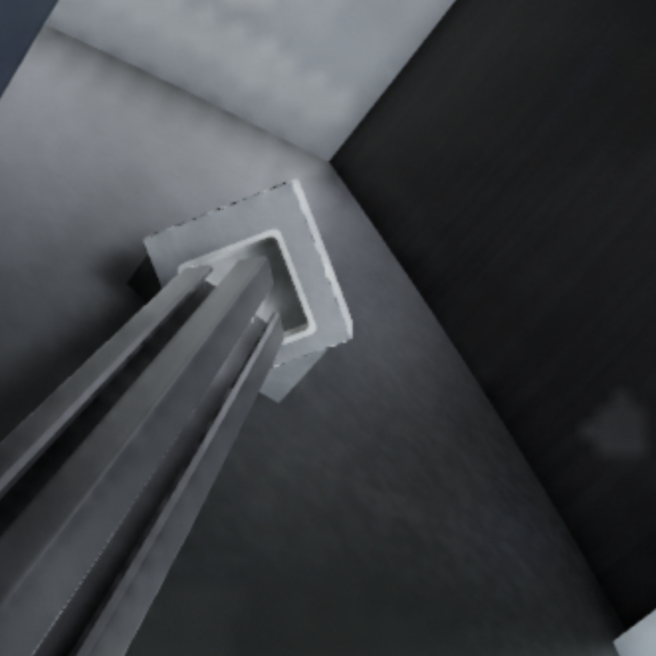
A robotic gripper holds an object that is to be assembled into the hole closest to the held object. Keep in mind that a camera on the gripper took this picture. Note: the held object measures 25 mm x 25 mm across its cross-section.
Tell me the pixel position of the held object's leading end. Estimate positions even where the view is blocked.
(233, 305)
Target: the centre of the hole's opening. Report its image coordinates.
(246, 299)
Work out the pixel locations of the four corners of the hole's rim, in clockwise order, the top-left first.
(182, 269), (274, 234), (310, 328), (218, 361)
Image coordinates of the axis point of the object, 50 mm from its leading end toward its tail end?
(184, 371)
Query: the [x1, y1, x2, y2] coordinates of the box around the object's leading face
[180, 255, 285, 353]
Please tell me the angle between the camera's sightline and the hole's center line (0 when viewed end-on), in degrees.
11°
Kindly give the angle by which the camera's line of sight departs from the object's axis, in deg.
21°
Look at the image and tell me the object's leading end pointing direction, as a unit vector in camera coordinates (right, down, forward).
[0.29, -0.28, 0.92]
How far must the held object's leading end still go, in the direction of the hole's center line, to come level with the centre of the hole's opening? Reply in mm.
Can't tell exactly from nearly end-on: about 0 to 20 mm. A look from the side would help.
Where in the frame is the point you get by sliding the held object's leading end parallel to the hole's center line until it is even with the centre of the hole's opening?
(240, 298)
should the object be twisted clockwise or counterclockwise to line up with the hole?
counterclockwise
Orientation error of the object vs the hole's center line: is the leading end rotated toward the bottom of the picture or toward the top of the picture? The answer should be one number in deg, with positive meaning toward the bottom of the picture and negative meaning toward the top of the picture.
-8
